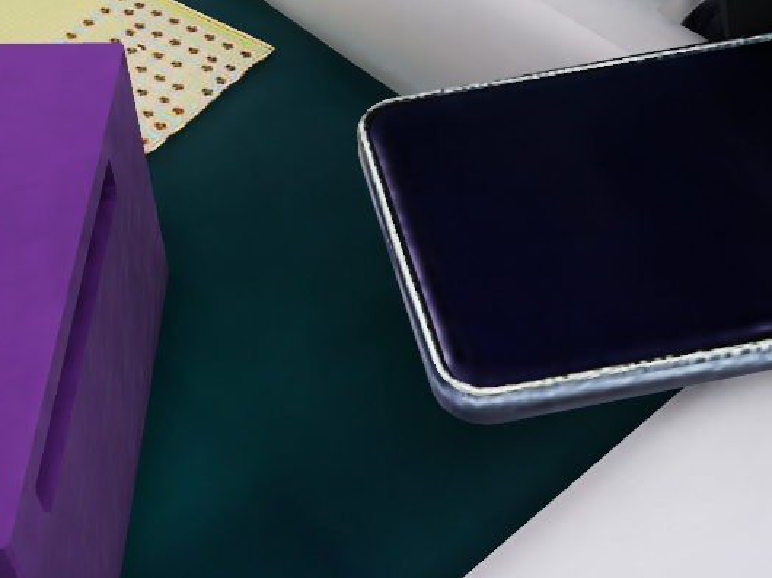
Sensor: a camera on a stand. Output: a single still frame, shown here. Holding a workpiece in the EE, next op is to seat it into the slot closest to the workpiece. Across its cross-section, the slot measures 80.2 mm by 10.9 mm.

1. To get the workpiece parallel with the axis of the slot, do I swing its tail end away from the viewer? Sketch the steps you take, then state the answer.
If it were straight, the workpiece would be seen about 91° from end-on
It's seen about 98° from end-on
Its tail end leans 98 - 91 = 7° away from the viewer, so its leading end points toward the viewer
=> no

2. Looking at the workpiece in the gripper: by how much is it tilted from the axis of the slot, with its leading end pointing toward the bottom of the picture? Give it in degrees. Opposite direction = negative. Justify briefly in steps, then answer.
Leading end at [392, 254]
50 mm back along its center line: [646, 206]
If it were straight, that would be at [660, 254]
The difference has a component of 49.7 px toward the top of the picture
At about 5.28 px/mm, that's 49.7 / 5.28 = 9.4 mm
Its tail end leans asin(9.4 / 50) = 11° that way, so its leading end points toward the bottom of the picture
=> 11

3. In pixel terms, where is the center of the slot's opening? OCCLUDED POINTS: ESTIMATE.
[81, 321]

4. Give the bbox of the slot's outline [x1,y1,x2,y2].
[34, 156, 117, 523]

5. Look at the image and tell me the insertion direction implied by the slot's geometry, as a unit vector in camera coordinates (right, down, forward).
[-1.00, 0.00, 0.06]

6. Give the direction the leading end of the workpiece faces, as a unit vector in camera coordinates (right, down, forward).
[-0.98, 0.18, -0.06]

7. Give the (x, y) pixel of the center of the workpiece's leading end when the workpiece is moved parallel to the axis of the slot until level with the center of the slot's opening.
[84, 253]
